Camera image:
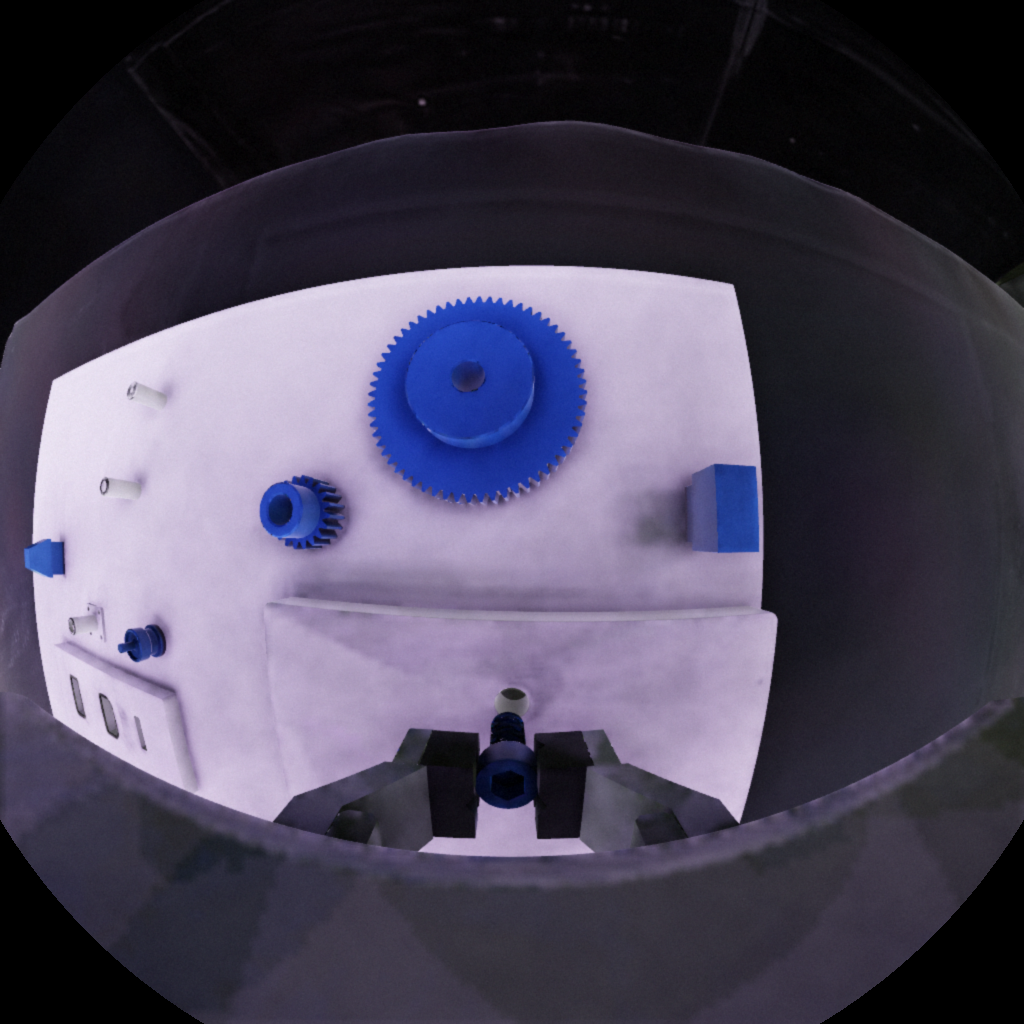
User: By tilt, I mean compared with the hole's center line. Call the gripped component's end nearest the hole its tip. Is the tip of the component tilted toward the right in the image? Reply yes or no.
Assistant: no
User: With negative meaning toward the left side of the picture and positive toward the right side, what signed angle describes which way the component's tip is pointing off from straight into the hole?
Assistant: -3.2°
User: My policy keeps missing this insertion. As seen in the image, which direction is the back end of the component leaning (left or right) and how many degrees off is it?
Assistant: Right, 3.2 degrees
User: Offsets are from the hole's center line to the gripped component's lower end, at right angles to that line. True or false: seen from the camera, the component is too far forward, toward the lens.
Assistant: False
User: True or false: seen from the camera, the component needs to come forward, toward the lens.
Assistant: True
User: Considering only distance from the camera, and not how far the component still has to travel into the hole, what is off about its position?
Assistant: It is too far from the camera
